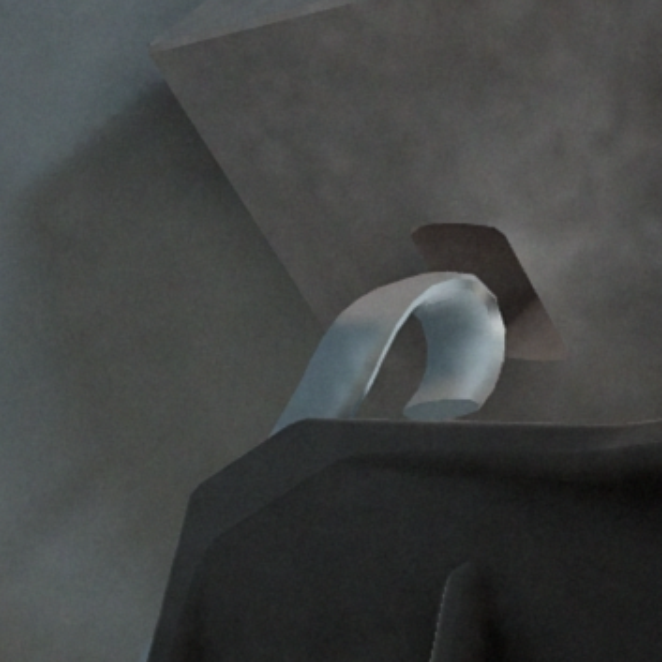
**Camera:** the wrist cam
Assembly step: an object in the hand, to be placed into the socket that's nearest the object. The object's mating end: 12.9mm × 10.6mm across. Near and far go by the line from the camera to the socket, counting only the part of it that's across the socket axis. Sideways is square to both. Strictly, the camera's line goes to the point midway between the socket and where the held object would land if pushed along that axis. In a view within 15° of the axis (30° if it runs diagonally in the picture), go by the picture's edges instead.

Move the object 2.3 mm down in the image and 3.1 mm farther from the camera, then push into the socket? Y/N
No. That move goes the wrong way. Tilt the object's tail end 13° up in the image and 2° farther from the camera, pivoting on its leading end. Twist it 8° clockwise, as seen from its tail end. Shift the object 2.3 mm down in the image and 3.1 mm closer to the camera. Then guide it straight in.
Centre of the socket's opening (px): (488, 293)
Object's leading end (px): (453, 291)
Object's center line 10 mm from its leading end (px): (402, 378)
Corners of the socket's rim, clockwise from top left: (403, 224), (498, 222), (575, 364), (479, 354)
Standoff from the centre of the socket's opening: 0.6 mm
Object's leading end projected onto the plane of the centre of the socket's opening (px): (457, 287)
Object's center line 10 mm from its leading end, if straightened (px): (380, 362)
